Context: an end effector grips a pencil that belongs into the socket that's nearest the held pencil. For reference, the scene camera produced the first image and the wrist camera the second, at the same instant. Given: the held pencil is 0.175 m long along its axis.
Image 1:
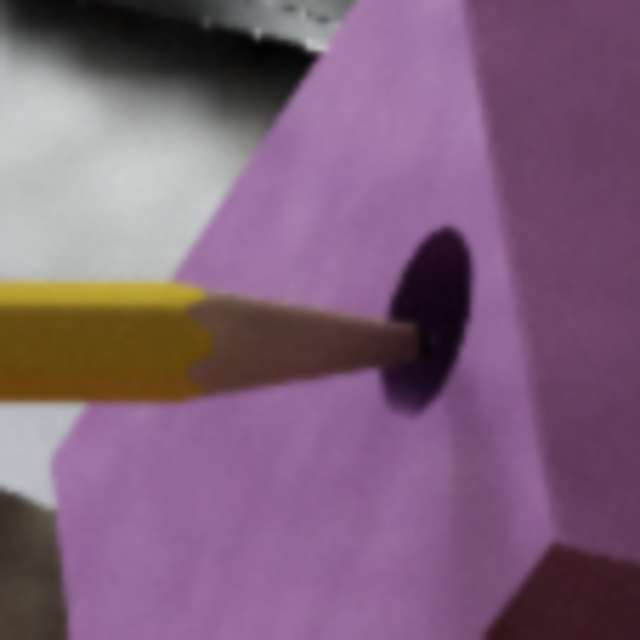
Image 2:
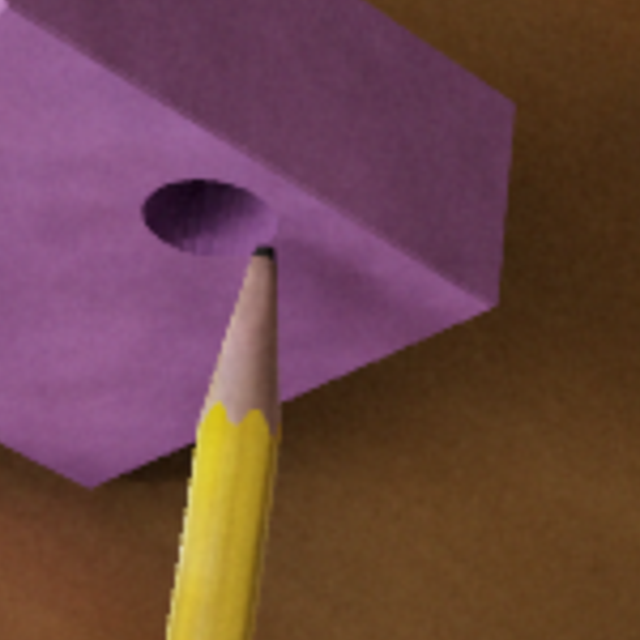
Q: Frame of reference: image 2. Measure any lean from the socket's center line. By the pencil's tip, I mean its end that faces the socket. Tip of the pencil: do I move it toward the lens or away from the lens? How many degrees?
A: Away from the lens, 12.8°
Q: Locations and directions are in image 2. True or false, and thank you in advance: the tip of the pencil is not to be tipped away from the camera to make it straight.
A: False
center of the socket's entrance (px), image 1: (426, 323)
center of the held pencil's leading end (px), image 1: (435, 344)
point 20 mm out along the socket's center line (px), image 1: (135, 251)
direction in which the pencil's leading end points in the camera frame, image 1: [0.95, 0.02, 0.32]
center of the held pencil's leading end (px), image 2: (266, 244)
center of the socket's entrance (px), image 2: (209, 219)
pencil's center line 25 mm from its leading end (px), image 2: (222, 524)
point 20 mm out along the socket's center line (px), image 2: (173, 418)
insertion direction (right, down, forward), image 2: [0.12, -0.76, 0.64]
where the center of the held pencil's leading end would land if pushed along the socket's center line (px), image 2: (268, 231)
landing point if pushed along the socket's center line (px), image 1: (455, 349)
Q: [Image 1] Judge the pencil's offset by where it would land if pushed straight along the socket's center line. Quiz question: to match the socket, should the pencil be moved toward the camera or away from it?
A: Away from it
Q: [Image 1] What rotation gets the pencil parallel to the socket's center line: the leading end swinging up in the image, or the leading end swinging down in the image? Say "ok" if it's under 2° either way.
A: down
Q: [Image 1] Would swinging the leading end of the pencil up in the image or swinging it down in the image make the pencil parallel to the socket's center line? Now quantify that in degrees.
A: down, 12.8°
